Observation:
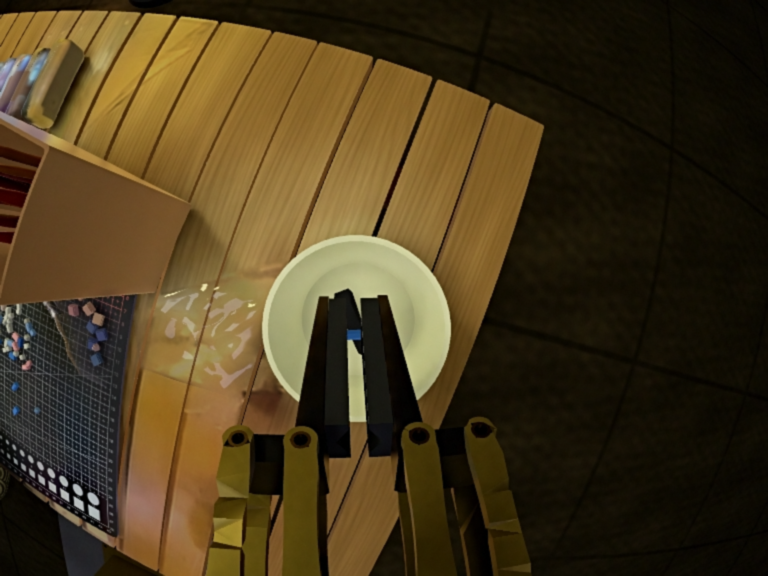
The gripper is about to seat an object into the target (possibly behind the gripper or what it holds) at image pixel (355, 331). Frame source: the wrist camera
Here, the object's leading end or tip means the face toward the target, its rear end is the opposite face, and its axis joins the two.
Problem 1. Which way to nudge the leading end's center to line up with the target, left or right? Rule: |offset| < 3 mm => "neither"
neither
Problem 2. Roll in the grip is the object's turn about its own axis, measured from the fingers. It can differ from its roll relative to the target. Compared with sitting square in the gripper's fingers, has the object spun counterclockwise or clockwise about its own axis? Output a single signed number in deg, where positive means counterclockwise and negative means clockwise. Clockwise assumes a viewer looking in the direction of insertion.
+0.6
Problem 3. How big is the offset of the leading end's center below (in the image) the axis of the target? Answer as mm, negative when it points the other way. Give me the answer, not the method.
-0.4
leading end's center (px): (353, 334)
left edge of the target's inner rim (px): (267, 331)
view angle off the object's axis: 8.4 degrees
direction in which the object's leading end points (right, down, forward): [-0.09, -0.03, 1.00]
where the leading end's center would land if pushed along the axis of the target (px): (354, 330)
